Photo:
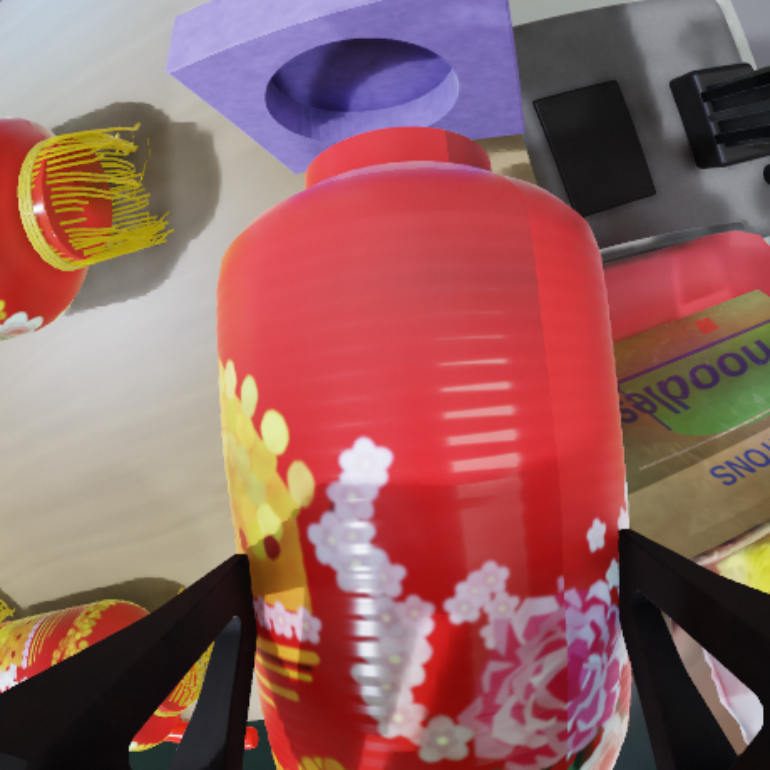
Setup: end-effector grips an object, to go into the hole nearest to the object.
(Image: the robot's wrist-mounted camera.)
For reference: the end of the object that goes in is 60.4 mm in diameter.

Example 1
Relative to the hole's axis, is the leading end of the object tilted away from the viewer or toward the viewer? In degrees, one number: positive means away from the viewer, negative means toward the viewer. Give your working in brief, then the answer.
If it were straight, the object would be seen about 64° from end-on
It's seen about 62° from end-on
Its back end leans 64 - 62 = 2° toward the viewer, so its leading end points away from the viewer
So: 2

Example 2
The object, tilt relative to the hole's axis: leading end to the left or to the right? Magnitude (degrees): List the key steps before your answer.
Leading end at (398, 173)
50 mm back along its center line: (413, 332)
If it were straight, that would be at (410, 333)
The difference has a component of 2.7 px to the right
At about 3.54 px/mm, that's 2.7 / 3.54 = 0.8 mm
Its back end leans asin(0.8 / 50) = 1° that way, so its leading end points to the left
So: Left, 1 degree

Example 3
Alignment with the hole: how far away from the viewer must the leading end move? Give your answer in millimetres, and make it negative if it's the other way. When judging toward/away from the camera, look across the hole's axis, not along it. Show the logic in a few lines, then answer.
Leading end at (398, 173), hole at (362, 97)
Gap along the axis ≈ 29.4 mm
Pushed straight in, it lands at (392, 96)
Its miss has a component of 0.4 px away from the viewer
Scale that way ≈ 1.64 px/mm
Offset = 0.4 / 1.64 = 0.2 mm
So: -0.2

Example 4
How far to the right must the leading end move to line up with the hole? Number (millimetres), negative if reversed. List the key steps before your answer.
Leading end at (398, 173), hole at (362, 97)
Gap along the axis ≈ 29.4 mm
Pushed straight in, it lands at (392, 96)
Its miss has a component of 29.9 px to the right
Scale that way ≈ 3.13 px/mm
Offset = 29.9 / 3.13 = 9.6 mm
So: -9.6

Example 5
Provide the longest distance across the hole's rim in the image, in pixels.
194 px

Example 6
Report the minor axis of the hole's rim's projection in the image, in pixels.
104 px

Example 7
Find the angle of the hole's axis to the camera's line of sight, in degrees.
56 degrees

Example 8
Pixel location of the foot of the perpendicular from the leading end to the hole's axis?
(366, 175)
